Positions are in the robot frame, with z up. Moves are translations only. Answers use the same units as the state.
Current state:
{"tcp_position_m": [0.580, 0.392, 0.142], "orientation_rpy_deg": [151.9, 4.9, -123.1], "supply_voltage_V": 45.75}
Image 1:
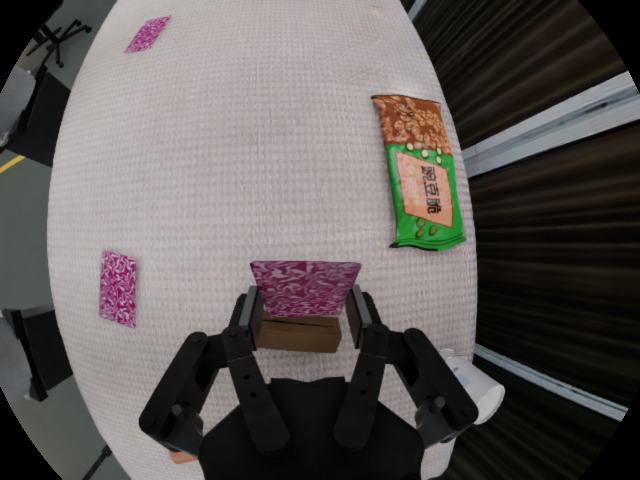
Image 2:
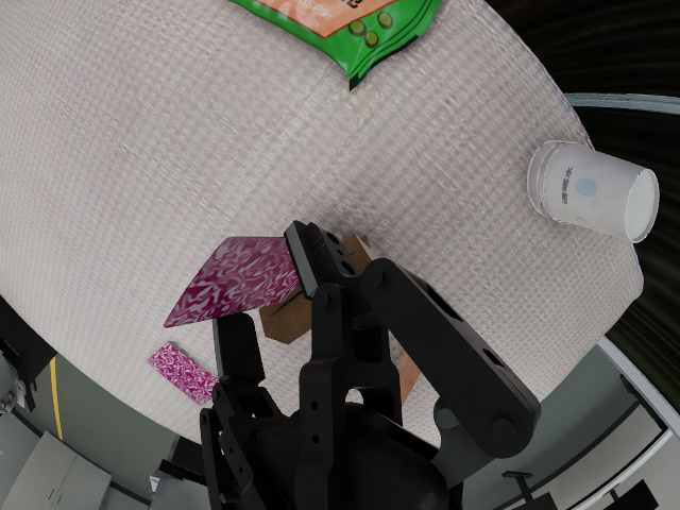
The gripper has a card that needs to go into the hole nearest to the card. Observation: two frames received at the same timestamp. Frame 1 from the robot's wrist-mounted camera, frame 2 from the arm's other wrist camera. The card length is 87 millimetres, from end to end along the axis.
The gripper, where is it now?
[0.580, 0.392, 0.142]
